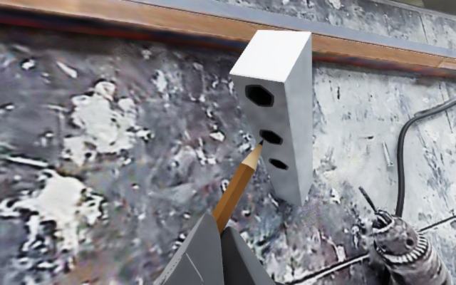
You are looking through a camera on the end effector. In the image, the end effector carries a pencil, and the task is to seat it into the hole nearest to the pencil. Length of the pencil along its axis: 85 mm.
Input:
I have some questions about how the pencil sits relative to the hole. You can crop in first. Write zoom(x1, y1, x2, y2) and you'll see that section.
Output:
zoom(190, 90, 320, 220)
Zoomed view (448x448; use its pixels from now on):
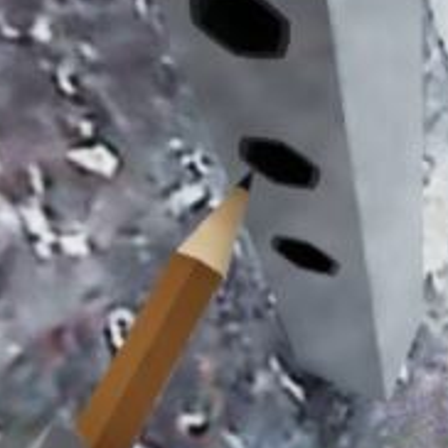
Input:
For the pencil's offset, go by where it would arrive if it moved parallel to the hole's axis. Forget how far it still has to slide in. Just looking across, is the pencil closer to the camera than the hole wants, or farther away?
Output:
closer
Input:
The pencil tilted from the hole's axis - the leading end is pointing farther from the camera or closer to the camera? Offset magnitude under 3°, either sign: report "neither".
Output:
Closer
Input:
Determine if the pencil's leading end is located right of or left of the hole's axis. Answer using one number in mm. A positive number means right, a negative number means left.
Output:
-3
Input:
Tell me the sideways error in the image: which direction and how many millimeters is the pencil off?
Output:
Left, 3 mm
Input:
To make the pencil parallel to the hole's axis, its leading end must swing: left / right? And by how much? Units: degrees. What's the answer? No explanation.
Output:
1° left
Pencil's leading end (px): (256, 163)
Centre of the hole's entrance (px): (278, 163)
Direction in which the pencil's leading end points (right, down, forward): [0.50, -0.83, 0.25]
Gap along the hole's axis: 6 mm
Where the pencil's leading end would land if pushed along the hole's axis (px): (276, 125)
